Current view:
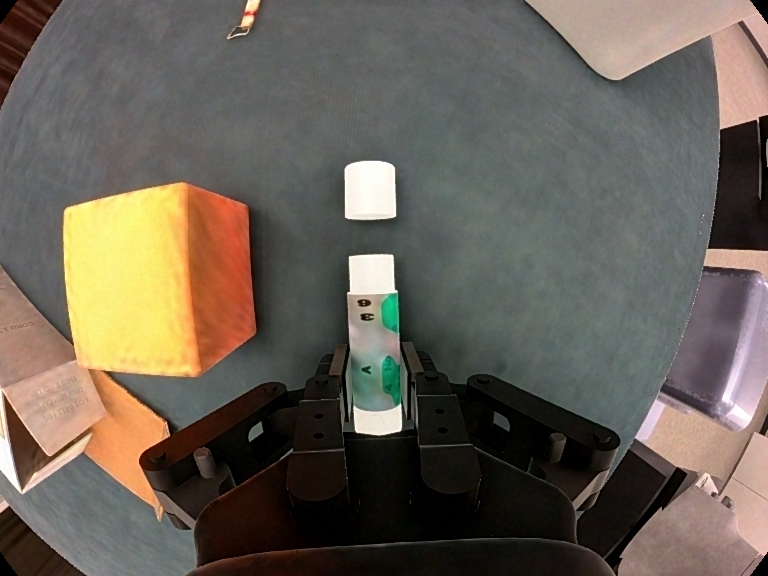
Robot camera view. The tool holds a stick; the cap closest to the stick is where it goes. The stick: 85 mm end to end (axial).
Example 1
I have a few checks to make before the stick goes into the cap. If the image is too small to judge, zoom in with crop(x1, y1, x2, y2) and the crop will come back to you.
crop(220, 130, 510, 420)
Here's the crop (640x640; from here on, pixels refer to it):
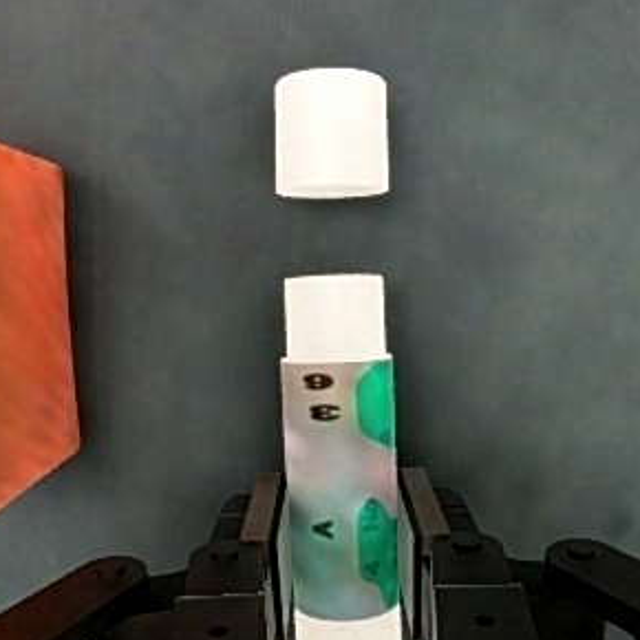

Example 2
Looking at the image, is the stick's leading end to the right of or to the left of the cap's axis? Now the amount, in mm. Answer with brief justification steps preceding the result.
Leading end at [333, 278], cap at [332, 191]
Gap along the axis ≈ 18.3 mm
Pushed straight in, it lands at [331, 190]
Its miss has a component of 0.7 px to the left
Scale that way ≈ 4.79 px/mm
Offset = 0.7 / 4.79 = 0.1 mm
=> left, 0.1 mm

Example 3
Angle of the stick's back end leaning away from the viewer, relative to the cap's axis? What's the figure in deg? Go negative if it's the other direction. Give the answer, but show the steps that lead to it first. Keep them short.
If it were straight, the stick would be seen about 90° from end-on
It's seen about 87° from end-on
Its back end leans 90 - 87 = 3° toward the viewer, so its leading end points away from the viewer
=> -3
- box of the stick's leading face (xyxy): [284, 274, 382, 281]
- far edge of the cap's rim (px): [332, 197]
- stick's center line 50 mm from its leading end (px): [342, 514]
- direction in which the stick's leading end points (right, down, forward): [-0.04, -1.00, -0.04]
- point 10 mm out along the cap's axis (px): [333, 238]
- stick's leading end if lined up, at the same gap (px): [334, 278]
